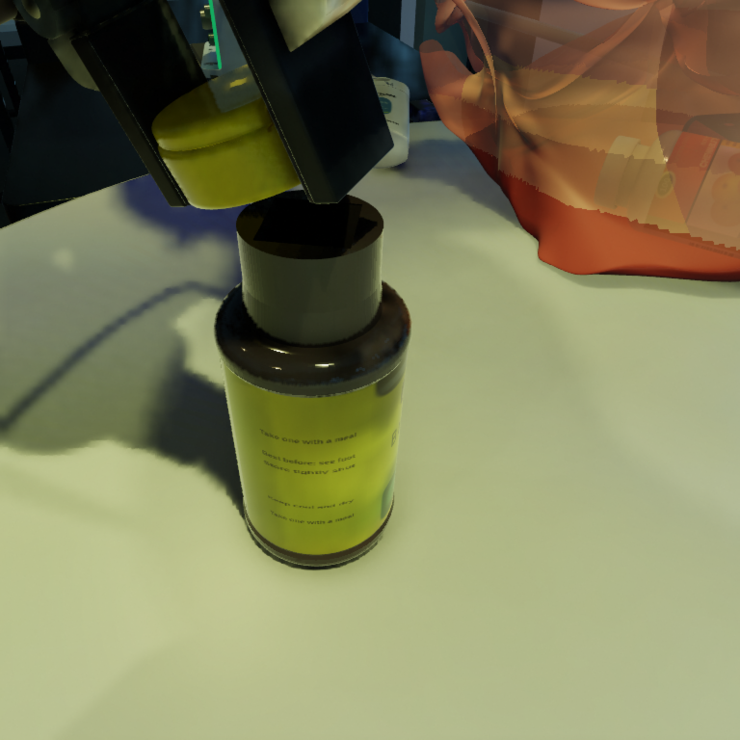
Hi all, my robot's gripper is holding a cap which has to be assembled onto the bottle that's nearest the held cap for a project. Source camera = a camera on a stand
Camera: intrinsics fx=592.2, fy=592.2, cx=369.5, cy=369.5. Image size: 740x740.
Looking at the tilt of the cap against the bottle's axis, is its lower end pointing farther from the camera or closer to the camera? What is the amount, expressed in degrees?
3° closer
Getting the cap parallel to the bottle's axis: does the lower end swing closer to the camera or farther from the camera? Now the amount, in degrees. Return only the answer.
3° farther
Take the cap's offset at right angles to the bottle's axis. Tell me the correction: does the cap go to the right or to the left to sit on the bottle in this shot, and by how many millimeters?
To the right, 7.3 millimeters
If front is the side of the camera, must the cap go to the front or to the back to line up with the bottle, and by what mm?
To the front, 4.1 mm.
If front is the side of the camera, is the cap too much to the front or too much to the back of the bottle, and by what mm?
Too much to the back, 4.1 mm.
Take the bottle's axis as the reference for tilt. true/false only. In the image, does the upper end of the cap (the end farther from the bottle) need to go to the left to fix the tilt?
false
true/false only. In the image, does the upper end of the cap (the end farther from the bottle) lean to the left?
true
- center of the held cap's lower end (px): (273, 160)
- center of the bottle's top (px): (310, 220)
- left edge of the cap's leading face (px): (187, 192)
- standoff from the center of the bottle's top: 12.2 mm
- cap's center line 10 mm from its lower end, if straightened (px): (269, 112)
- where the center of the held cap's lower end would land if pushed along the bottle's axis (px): (277, 213)
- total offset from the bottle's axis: 8.3 mm
